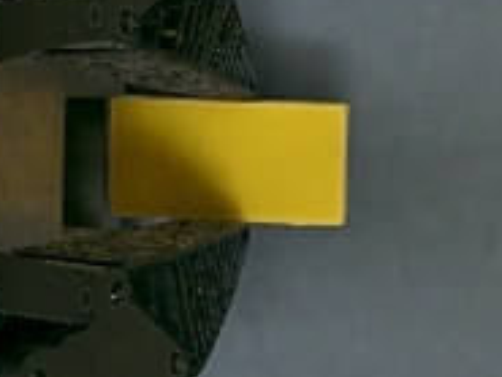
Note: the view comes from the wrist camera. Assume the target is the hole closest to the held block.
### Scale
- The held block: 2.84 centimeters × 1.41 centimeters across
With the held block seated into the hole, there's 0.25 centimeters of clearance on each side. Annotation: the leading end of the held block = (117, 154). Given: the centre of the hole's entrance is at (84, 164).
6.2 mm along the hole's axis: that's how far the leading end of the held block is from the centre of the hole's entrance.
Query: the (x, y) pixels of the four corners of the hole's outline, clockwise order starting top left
(66, 92), (106, 97), (102, 230), (62, 236)
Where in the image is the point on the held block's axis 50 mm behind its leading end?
(315, 161)
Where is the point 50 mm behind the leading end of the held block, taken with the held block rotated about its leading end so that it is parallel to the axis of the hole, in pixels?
(307, 163)
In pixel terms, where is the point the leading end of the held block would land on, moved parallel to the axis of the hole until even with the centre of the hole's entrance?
(97, 152)
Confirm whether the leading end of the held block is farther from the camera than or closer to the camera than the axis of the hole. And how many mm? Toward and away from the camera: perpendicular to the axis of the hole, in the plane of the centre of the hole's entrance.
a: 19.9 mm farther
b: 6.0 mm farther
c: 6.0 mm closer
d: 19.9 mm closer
b
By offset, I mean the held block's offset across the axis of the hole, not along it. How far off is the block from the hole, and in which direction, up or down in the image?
3.0 mm up
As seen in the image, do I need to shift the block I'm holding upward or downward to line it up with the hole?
downward
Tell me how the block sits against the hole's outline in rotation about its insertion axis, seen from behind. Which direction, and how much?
Counterclockwise, 5 degrees
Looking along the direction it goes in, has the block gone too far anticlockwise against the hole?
Yes
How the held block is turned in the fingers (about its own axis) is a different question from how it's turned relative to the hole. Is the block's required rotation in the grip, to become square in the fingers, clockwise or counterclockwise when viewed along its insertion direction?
Clockwise
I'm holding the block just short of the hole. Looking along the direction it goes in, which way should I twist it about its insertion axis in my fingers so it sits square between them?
Clockwise
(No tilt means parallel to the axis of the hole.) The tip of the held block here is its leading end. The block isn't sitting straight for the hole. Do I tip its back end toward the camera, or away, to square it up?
Toward
